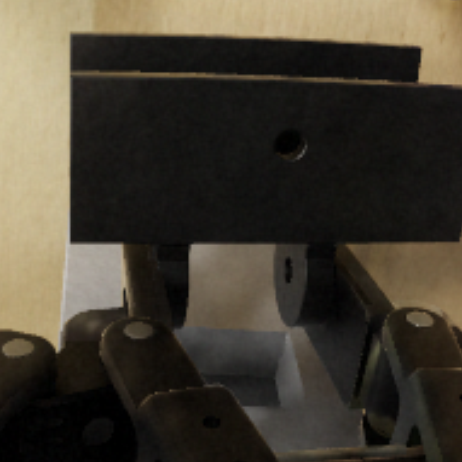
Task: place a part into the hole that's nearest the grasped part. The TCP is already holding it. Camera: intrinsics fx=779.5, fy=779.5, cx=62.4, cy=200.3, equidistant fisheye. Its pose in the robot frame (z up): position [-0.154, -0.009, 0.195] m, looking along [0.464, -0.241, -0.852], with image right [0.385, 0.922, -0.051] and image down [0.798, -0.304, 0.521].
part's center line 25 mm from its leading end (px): (242, 215)

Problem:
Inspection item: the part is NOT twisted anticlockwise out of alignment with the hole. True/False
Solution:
False

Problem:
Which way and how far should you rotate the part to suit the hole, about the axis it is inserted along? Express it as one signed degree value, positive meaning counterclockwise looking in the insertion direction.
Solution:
-2°
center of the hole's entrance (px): (219, 364)

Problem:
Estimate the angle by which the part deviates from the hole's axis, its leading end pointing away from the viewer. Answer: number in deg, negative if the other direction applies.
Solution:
-5

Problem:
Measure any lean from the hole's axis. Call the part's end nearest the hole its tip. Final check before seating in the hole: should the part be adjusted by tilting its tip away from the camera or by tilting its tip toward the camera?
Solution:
It should be adjusted by tilting its tip 5° away from the camera.
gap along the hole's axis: 11 mm

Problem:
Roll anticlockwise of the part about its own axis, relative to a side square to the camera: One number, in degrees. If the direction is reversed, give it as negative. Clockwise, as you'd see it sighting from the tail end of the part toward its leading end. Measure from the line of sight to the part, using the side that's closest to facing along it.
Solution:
14
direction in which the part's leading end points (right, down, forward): [0.00, 0.91, 0.42]

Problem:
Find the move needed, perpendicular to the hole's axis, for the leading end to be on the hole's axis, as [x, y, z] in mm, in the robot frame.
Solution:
[-0.1, -0.2, 2.3]

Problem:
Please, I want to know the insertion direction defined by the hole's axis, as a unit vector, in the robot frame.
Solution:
[0.90, -0.44, 0.00]
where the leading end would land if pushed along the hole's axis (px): (219, 358)
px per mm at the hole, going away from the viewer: 3.0

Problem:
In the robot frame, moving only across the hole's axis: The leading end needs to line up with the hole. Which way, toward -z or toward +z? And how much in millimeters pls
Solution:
2 mm +z

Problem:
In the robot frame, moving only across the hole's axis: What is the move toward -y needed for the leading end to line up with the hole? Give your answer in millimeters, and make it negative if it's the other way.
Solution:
0

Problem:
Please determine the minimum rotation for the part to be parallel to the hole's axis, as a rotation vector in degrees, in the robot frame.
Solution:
[3, 6, -4]
